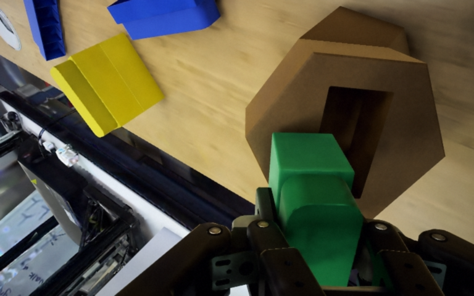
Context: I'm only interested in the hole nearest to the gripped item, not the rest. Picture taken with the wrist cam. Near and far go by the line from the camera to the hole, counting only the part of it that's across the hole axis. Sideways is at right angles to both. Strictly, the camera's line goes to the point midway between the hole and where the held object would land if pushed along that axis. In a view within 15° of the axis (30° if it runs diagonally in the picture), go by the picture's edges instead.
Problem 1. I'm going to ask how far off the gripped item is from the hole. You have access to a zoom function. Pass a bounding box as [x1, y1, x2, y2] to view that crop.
[170, 20, 430, 280]
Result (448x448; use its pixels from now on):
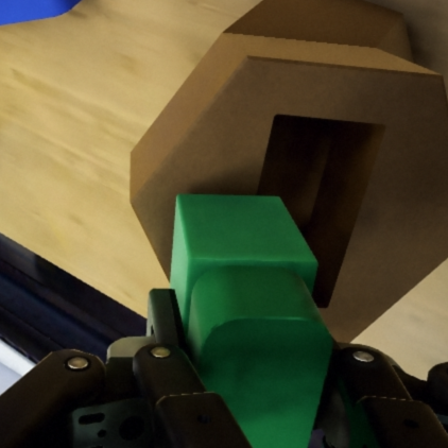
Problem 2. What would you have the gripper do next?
Turn the gripped item 4 degrees clockwise, as seen from its rear end. Shift the gripped item 32.1 mm to the right and 8.9 mm nearer to the camera. Then slide it straight in.
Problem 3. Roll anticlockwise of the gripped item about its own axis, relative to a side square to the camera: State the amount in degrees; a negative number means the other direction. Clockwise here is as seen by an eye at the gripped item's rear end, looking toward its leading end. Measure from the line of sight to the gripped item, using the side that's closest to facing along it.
-18
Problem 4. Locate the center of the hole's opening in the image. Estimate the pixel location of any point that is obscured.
(303, 219)
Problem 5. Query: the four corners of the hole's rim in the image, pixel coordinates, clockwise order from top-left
(274, 113), (387, 124), (327, 308), (232, 299)
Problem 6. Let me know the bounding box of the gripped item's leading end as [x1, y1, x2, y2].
[164, 193, 280, 359]
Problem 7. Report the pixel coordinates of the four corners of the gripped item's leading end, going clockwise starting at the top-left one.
(176, 193), (280, 196), (253, 359), (164, 356)
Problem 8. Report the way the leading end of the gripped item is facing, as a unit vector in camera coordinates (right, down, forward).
[0.02, -0.45, 0.89]
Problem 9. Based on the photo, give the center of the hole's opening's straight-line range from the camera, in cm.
18.0 cm
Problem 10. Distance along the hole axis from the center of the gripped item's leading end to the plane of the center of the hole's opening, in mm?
2.8 mm
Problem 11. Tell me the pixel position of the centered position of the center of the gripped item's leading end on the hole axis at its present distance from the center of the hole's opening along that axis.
(305, 223)
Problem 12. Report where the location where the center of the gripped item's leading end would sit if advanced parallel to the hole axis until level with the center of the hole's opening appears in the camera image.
(216, 278)
